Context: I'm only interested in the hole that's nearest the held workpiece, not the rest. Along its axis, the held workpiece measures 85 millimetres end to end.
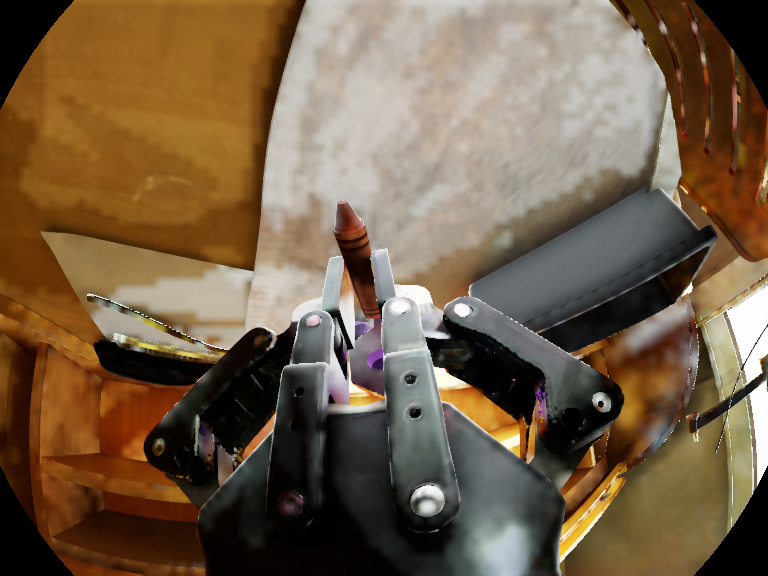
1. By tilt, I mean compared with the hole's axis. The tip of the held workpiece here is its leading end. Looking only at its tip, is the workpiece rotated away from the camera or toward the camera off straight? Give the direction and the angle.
Toward the camera, 5°
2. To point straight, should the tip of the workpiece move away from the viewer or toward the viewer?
away
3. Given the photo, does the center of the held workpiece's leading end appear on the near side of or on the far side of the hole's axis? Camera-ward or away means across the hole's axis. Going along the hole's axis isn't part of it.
Far side
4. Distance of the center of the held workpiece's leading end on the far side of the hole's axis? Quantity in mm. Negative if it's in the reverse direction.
25.8
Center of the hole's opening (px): (382, 359)
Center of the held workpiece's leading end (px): (374, 313)
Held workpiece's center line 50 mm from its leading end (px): (359, 261)
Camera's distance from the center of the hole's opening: 16.6 cm
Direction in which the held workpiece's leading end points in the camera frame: [0.11, 0.53, 0.84]
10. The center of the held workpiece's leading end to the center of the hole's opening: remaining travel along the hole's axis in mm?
Hard to tell when looking along the axis: about 0 to 8 mm. A look from the side would settle it.
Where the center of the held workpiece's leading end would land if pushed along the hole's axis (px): (375, 317)
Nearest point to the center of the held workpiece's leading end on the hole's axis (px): (381, 357)
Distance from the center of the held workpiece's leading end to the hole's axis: 26.2 mm
